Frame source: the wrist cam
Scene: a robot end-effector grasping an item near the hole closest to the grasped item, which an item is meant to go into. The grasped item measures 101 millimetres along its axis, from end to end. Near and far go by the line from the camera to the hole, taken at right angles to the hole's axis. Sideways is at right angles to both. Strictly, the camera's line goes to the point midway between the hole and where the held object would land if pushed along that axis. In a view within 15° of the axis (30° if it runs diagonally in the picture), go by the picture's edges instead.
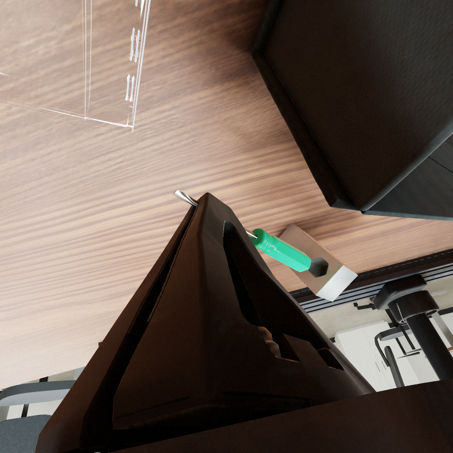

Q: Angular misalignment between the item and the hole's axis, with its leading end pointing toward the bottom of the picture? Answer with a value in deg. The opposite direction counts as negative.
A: 0
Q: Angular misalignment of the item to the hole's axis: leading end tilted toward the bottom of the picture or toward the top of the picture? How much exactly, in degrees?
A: 0°
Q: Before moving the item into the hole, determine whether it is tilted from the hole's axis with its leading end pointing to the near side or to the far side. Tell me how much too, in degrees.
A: 0°
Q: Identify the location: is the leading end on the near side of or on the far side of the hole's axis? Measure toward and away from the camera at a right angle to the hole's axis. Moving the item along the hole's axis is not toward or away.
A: near side
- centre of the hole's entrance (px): x=318, y=267
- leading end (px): x=304, y=263
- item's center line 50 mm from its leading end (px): x=257, y=237
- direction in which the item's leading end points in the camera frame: [0.65, 0.35, 0.68]
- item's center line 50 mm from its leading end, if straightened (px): x=257, y=238
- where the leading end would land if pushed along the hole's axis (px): x=318, y=271
